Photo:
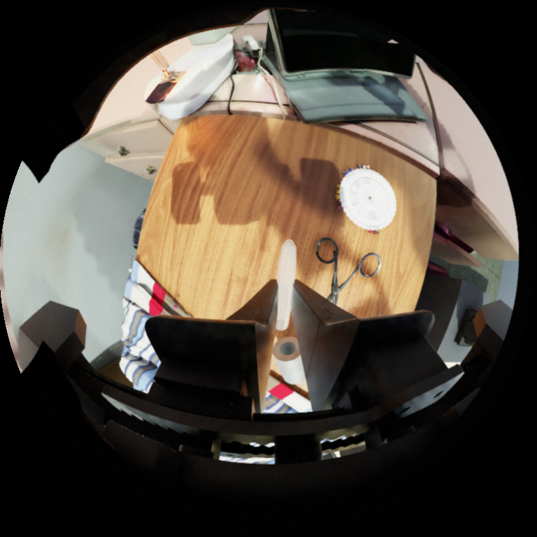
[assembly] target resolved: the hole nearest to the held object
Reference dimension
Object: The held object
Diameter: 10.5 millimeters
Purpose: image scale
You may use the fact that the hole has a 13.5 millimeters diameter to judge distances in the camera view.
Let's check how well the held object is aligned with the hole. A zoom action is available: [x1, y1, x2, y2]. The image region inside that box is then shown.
[230, 280, 330, 380]
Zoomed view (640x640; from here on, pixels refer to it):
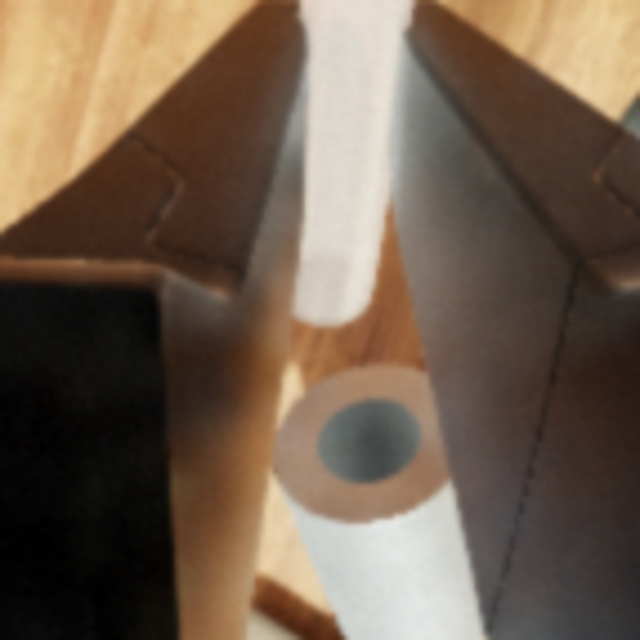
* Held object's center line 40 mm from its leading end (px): [353, 31]
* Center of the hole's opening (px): [369, 440]
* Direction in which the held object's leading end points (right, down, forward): [-0.01, 0.77, 0.64]
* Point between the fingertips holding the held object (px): [335, 50]
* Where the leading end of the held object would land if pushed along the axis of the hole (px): [371, 440]
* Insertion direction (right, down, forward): [0.24, 0.84, 0.48]

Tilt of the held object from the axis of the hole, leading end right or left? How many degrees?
Left, 13°
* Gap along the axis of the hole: 31 mm

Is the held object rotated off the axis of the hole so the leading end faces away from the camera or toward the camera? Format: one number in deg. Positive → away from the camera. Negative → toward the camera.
+12

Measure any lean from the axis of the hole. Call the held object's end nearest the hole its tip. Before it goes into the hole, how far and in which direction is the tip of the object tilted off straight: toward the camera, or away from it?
12° away from the camera

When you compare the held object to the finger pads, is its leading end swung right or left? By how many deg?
Left, 1°
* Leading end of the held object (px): [325, 286]
